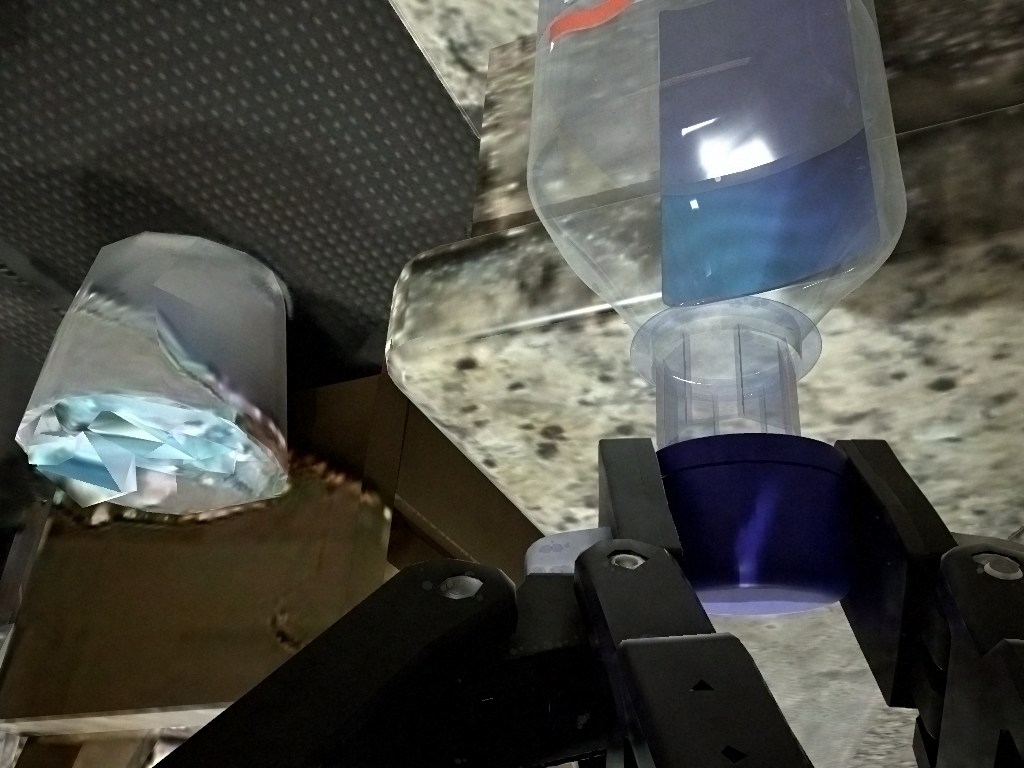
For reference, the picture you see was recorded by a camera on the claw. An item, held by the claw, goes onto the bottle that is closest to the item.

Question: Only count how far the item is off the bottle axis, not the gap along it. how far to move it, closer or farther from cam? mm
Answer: farther, 14.3 mm
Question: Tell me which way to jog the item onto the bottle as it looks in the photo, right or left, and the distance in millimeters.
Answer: Left, 2.0 millimeters
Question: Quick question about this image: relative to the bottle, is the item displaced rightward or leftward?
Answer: It's displaced rightward.
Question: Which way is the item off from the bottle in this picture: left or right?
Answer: right
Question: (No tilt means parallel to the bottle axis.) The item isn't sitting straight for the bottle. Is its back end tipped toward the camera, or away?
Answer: Away
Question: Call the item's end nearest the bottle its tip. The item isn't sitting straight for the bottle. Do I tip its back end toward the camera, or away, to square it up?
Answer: Toward
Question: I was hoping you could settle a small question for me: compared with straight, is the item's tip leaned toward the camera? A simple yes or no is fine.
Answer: Yes
